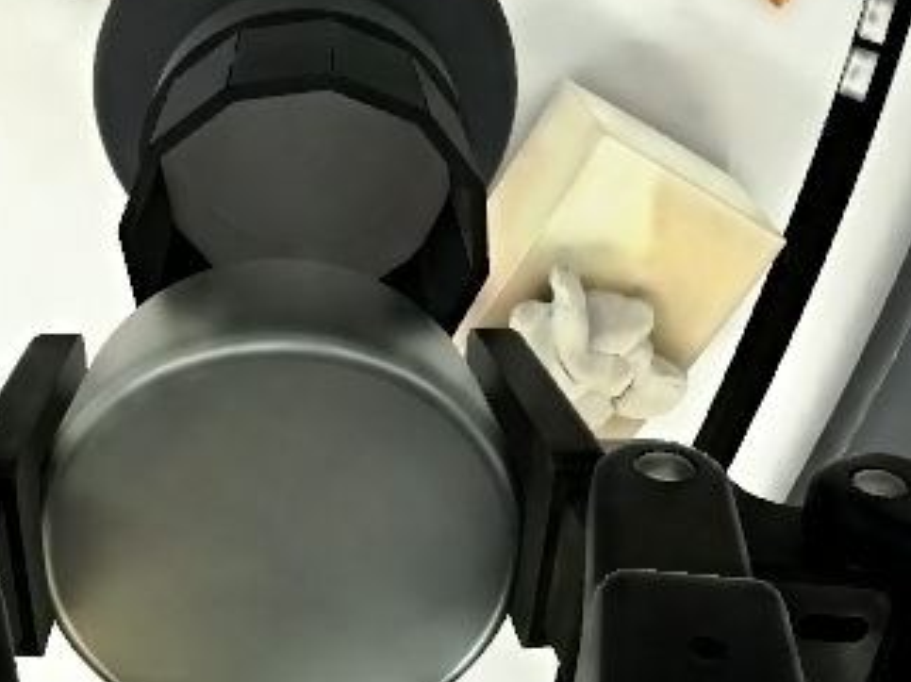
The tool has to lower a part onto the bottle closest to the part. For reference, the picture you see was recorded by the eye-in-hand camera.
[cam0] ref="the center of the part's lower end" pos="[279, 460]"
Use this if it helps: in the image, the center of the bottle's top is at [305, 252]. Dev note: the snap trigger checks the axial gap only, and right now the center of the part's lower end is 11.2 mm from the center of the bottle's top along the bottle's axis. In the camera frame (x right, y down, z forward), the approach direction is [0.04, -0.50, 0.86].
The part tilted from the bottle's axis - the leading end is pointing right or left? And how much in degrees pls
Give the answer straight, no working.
Left, 1°
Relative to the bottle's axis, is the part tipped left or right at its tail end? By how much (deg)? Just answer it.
Right, 1°
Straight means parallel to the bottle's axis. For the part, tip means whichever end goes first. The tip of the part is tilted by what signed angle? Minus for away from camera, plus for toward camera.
-14°
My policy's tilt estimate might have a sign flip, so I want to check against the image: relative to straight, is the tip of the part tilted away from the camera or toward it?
The tip is tilted away from the camera.
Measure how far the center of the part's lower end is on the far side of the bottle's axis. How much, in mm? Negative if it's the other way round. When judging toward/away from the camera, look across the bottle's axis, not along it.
22.0
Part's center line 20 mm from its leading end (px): [277, 549]
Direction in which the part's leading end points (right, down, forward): [0.03, -0.27, 0.96]
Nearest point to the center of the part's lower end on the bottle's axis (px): [306, 303]
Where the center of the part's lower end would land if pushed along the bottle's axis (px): [280, 403]
